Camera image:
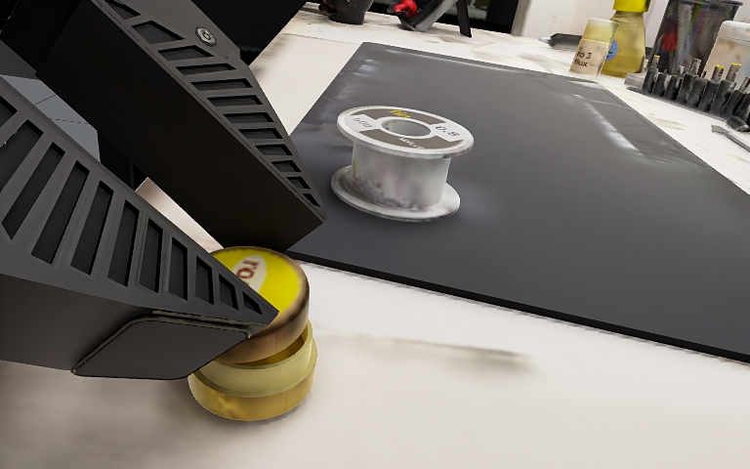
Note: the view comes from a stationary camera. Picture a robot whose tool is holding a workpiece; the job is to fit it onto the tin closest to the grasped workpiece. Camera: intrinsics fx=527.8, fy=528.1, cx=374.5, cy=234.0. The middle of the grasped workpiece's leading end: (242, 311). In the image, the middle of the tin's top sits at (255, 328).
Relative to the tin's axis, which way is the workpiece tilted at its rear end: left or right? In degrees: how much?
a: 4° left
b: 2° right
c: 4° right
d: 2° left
a
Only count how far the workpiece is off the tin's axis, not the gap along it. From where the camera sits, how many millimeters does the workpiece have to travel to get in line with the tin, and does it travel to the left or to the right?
3 mm, to the right
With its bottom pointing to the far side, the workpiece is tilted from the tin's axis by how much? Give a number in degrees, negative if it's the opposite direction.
7
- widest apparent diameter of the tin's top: 118 px
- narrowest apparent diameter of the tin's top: 74 px
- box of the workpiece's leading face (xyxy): [172, 269, 308, 362]
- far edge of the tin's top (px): (256, 294)
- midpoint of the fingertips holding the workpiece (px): (262, 289)
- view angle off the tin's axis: 51°
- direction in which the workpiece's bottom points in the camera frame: [-0.09, 0.81, 0.58]
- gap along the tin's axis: 5 mm
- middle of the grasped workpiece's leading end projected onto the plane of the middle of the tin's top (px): (242, 328)
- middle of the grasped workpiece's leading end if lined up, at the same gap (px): (256, 311)
